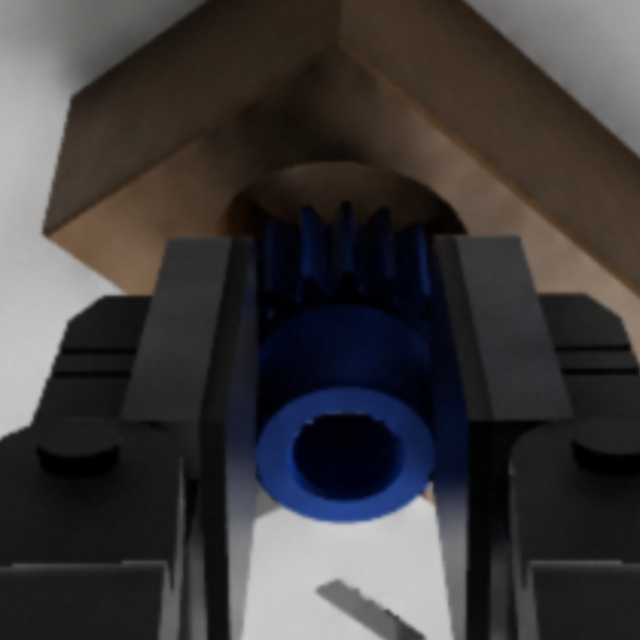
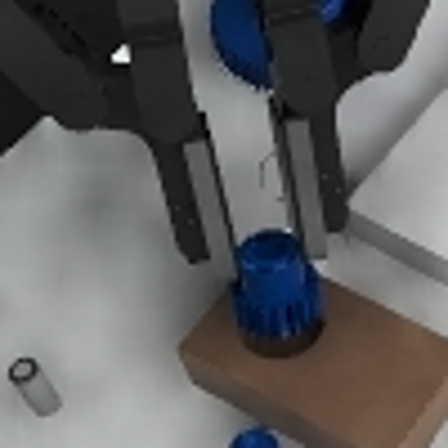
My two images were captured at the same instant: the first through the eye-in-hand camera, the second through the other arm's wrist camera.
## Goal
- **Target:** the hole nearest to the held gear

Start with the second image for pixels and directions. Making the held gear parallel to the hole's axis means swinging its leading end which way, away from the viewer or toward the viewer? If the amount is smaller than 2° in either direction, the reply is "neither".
Away
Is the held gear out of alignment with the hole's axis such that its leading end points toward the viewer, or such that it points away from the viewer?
Toward
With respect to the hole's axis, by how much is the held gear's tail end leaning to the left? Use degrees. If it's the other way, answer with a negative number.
-5
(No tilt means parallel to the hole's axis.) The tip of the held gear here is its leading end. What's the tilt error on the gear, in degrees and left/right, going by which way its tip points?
5° left
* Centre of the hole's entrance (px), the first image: [342, 251]
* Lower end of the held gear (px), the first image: [340, 304]
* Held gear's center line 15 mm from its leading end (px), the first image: [344, 413]
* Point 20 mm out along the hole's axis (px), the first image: [328, 429]
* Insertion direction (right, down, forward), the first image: [0.07, -0.73, 0.68]
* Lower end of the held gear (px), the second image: [278, 309]
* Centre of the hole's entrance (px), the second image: [280, 320]
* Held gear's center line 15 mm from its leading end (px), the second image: [271, 265]
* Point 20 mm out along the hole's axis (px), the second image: [268, 276]
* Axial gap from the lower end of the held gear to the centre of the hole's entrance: 6 mm
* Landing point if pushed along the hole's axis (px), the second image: [282, 321]
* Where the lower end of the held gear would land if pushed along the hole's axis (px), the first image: [344, 255]
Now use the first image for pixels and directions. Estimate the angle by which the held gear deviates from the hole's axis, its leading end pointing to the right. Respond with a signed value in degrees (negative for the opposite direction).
-4
